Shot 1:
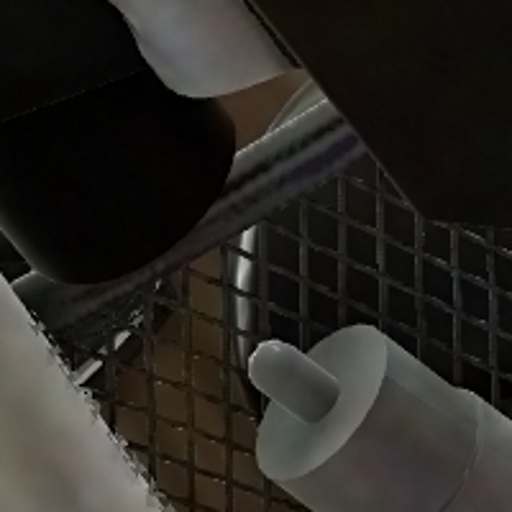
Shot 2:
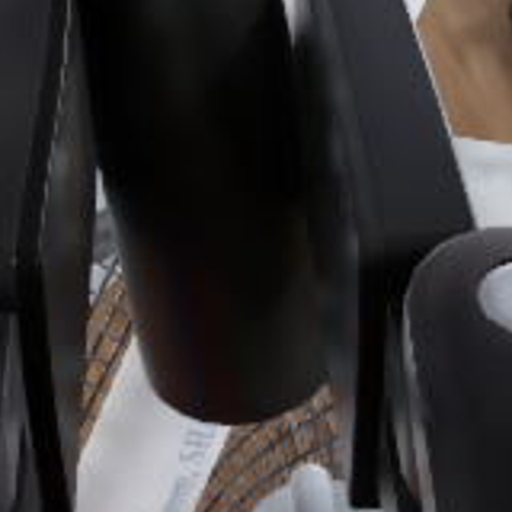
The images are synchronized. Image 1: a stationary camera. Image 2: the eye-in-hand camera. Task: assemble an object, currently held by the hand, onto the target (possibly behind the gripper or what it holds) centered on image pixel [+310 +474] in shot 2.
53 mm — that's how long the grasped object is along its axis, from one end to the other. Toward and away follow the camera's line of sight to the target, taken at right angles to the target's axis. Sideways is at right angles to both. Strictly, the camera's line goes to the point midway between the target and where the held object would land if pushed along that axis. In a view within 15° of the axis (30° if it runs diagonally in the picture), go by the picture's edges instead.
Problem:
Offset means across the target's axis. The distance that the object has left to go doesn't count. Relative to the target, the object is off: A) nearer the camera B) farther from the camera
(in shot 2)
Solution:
A

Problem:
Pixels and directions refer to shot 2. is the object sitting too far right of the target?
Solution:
no

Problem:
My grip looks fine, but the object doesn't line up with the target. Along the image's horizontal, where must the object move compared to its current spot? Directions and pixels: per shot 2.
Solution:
To the right of it.

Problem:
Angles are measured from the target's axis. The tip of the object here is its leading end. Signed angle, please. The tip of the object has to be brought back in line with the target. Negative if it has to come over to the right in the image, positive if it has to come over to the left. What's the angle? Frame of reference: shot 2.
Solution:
4.7°

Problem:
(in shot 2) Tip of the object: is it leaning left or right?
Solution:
Right.

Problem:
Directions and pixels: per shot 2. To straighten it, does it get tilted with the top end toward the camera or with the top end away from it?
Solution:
Top toward
